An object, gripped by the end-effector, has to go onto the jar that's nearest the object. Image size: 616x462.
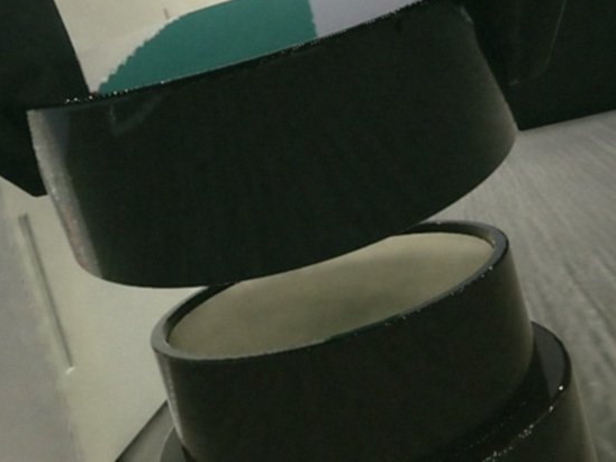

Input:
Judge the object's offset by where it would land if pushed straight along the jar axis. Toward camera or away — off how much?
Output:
5.4 mm toward the camera.
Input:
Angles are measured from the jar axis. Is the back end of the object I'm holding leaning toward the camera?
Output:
Yes.
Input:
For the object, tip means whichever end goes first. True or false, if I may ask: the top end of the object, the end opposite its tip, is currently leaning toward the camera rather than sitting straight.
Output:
True
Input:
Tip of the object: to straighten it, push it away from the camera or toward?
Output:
Toward
